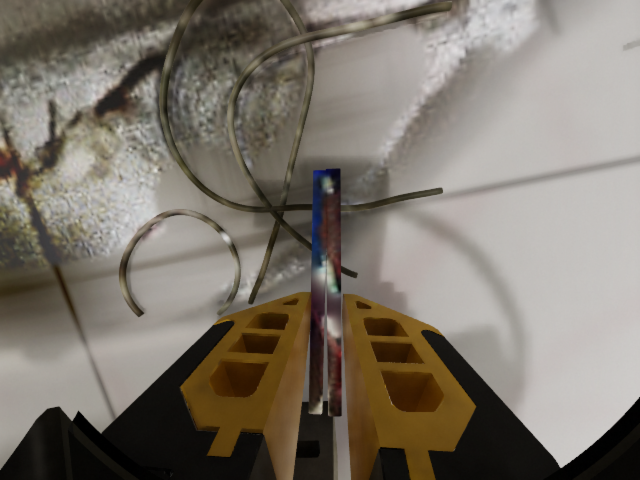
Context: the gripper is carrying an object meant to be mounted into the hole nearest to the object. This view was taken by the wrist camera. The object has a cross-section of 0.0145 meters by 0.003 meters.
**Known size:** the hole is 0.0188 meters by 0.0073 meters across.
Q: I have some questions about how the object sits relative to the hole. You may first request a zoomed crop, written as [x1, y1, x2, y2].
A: [170, 240, 410, 480]
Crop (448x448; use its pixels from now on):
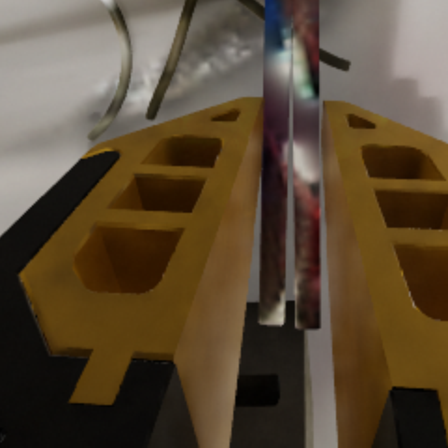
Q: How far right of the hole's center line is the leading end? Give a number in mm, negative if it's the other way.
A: 13
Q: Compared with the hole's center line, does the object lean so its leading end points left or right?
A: Left
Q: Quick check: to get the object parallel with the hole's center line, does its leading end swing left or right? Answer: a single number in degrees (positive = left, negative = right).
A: -5
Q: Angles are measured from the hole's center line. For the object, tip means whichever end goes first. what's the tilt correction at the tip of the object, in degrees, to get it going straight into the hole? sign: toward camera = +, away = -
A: -4°
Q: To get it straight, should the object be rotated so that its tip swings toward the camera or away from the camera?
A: Away from the camera
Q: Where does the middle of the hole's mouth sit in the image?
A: (241, 390)
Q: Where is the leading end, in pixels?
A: (289, 323)
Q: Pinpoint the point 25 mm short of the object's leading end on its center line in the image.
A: (290, 222)
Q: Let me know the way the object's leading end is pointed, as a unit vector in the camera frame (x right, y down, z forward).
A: [0.00, 1.00, 0.07]
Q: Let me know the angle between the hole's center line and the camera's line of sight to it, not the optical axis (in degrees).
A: 40
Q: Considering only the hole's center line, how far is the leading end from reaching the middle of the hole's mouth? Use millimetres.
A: 16 mm
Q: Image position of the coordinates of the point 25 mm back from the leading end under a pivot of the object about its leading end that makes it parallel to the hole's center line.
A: (281, 227)
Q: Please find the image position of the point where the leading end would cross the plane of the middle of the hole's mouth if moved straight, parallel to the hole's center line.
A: (294, 380)
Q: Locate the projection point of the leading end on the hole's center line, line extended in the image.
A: (234, 333)
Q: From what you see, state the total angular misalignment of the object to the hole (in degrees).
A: 7
